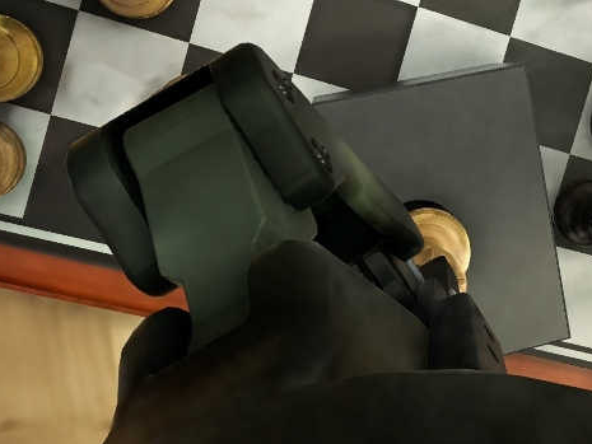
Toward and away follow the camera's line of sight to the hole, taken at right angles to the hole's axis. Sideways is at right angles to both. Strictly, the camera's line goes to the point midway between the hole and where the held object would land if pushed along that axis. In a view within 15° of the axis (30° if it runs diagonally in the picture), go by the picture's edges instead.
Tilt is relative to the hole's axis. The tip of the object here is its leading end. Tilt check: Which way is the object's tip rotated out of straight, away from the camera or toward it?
The tip is rotated 6° away from the camera.
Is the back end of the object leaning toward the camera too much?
Yes
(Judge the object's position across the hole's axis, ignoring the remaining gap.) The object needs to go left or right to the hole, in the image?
Left
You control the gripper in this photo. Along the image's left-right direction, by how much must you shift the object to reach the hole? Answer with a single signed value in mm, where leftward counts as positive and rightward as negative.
+2.0 mm
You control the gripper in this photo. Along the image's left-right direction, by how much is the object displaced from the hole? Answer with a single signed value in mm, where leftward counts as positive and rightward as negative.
-2.0 mm
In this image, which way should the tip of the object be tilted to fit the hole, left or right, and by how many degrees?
Left, 6 degrees
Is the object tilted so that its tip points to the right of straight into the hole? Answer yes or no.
yes
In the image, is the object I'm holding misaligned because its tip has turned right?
Yes
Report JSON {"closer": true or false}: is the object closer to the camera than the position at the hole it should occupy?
{"closer": false}
